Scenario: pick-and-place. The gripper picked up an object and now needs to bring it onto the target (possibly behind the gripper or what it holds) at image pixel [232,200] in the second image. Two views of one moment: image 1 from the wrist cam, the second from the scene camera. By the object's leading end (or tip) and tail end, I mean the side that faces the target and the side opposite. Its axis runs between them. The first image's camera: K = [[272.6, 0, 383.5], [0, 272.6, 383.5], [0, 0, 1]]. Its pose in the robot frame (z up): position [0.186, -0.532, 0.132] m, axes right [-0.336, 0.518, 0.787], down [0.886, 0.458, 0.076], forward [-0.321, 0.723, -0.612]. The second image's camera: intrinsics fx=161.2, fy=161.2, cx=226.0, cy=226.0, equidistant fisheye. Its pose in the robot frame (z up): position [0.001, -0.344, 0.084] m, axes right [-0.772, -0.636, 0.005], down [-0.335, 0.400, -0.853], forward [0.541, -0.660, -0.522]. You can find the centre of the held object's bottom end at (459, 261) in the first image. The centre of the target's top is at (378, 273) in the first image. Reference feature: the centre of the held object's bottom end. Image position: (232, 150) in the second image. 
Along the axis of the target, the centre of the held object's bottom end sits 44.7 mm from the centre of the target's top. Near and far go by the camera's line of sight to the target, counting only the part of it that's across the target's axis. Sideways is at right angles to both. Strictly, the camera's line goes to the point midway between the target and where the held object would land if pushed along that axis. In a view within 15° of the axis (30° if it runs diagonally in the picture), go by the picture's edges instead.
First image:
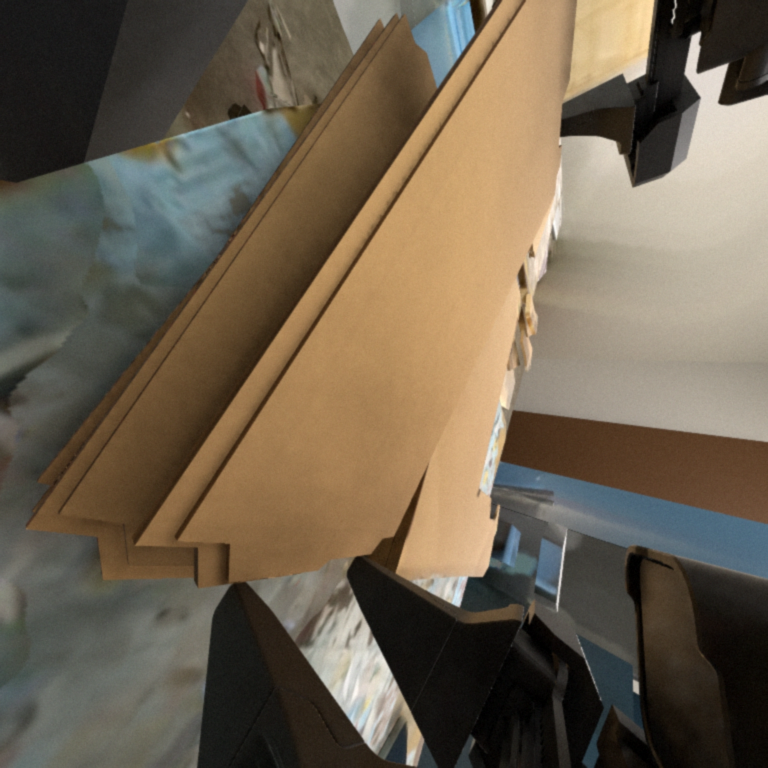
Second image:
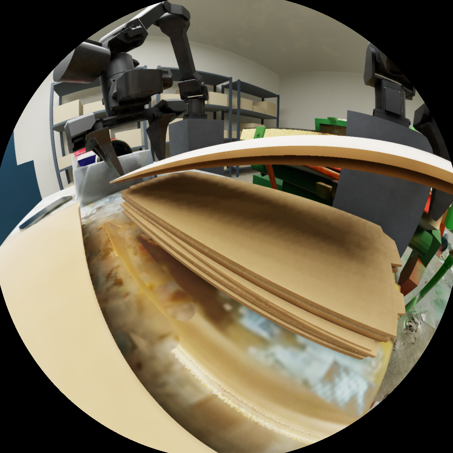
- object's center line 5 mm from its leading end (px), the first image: (468, 261)
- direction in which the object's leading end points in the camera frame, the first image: [-0.77, -0.28, 0.57]
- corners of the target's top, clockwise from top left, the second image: (117, 190), (184, 170), (390, 230), (414, 342)
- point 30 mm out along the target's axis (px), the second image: (232, 166)
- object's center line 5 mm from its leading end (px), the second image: (231, 143)
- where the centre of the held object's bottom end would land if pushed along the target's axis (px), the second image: (231, 204)
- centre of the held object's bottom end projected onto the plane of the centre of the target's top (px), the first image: (387, 276)
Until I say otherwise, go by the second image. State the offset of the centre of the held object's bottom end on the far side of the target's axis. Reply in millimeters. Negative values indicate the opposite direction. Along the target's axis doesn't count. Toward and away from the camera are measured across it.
-9
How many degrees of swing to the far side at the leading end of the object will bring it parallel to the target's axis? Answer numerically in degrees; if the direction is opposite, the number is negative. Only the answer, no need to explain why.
1
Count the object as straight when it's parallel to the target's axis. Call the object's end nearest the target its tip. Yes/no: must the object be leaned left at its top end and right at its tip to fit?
no
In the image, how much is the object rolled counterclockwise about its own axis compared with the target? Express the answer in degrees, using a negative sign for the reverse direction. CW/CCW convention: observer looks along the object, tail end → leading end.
0
